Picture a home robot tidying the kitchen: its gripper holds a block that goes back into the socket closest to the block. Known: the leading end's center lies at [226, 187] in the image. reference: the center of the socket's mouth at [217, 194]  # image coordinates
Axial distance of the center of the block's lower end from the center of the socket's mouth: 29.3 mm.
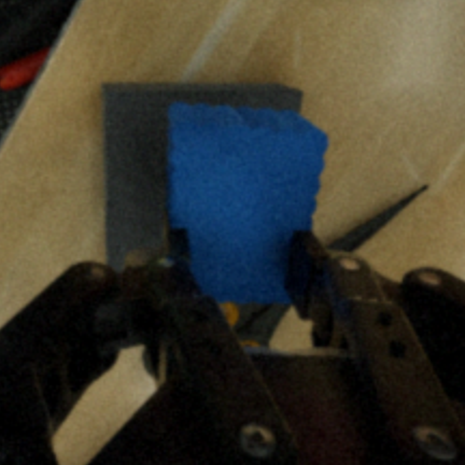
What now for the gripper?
Swing the block's rear end 10 degrees to the right, pivoting on its leading end. Shift the block 6.5 mm to the right and 14.8 mm toward the bottom of the picture. Then guide it straight in.
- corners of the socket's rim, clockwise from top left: [165, 122], [278, 120], [260, 255], [161, 262]
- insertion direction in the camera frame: [-0.18, -0.40, 0.90]
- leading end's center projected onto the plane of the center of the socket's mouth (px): [204, 164]
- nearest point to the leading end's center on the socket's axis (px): [239, 221]
